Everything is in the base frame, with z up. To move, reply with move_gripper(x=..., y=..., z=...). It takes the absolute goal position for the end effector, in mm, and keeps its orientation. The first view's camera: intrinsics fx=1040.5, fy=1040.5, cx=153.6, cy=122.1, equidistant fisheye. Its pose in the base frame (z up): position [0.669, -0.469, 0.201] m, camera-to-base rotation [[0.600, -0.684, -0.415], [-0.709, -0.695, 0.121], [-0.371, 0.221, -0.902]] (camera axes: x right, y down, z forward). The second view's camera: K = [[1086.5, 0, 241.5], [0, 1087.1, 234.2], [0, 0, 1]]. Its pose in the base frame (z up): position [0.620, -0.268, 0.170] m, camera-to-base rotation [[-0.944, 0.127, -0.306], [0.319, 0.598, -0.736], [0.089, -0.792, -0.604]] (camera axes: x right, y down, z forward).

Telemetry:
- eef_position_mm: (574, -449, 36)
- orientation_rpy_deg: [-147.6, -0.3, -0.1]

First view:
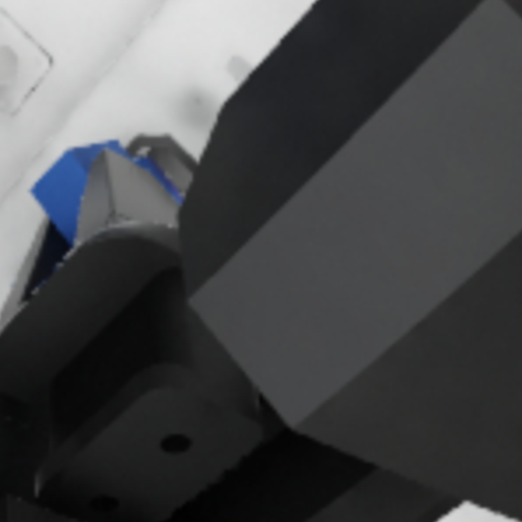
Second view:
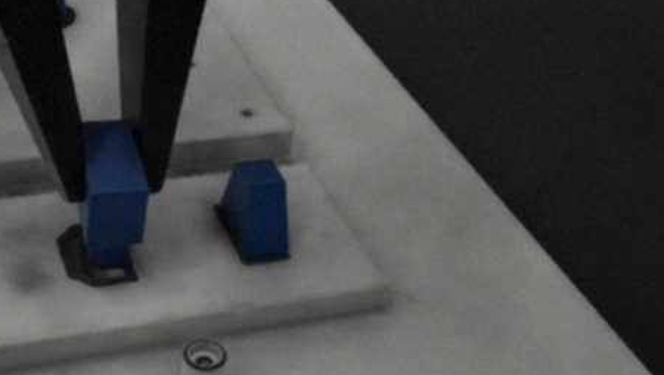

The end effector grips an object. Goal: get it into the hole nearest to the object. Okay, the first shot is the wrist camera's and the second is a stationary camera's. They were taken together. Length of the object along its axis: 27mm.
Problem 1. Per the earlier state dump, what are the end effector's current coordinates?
(574, -449, 36)
